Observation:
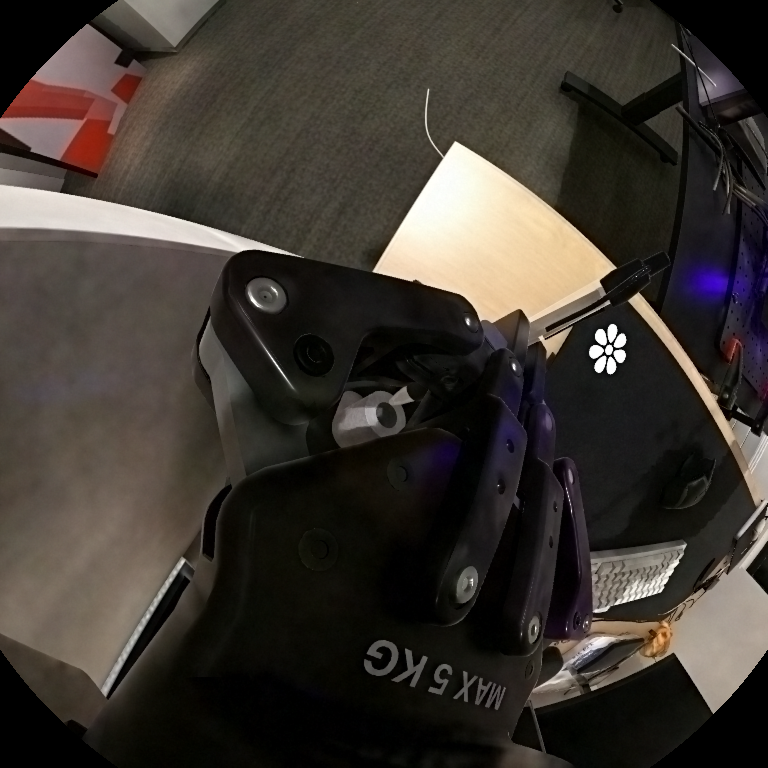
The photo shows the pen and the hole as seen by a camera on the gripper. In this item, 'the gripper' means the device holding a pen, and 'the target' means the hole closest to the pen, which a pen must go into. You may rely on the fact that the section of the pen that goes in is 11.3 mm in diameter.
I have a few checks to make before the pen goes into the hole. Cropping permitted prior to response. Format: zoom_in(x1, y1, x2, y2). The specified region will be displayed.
zoom_in(310, 330, 460, 480)
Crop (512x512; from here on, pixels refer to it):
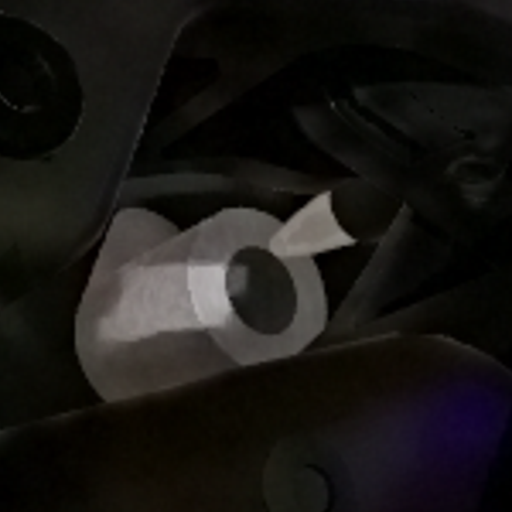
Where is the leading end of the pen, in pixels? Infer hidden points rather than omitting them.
[278, 247]
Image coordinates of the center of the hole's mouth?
[262, 290]
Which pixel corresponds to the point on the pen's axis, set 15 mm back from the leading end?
[345, 213]
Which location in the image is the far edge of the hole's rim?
[291, 276]
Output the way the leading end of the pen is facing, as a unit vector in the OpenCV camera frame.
[-0.64, 0.36, 0.68]
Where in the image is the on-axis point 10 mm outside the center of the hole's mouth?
[298, 273]
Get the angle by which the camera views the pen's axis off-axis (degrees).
47 degrees
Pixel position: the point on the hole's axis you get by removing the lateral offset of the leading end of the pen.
[350, 250]
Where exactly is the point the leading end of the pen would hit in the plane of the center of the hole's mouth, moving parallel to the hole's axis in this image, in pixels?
[190, 289]
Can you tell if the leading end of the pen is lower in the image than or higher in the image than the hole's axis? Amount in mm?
Higher, 5.4 mm
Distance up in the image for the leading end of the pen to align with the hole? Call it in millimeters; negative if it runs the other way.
-5.4
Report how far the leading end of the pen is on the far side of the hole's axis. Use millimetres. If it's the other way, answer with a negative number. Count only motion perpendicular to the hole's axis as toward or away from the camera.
-15.1
